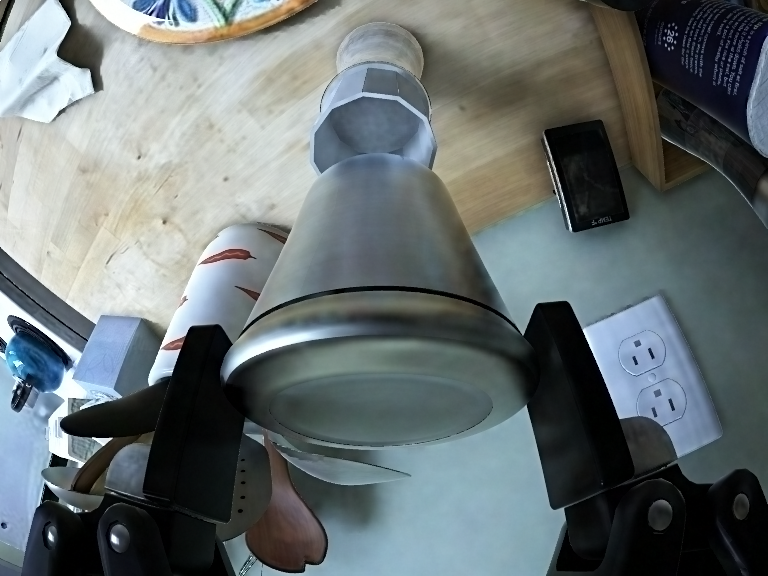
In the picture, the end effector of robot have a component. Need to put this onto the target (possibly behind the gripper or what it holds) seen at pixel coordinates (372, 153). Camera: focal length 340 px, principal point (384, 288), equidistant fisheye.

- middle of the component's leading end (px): (378, 220)
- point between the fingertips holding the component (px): (376, 321)
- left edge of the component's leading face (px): (303, 219)
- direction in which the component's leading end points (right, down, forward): [-0.02, -0.76, 0.65]
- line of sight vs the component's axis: 38 degrees
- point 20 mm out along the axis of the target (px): (370, 183)
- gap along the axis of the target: 16.2 mm
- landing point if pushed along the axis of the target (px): (379, 192)
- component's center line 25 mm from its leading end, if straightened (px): (377, 277)
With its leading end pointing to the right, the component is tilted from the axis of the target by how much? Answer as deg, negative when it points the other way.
-1
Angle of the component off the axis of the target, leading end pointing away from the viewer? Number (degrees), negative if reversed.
-1
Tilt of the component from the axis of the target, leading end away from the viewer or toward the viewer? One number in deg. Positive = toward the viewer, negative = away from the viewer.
1
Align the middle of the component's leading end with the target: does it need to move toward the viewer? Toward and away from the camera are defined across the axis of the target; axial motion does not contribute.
yes
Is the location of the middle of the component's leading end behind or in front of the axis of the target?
behind
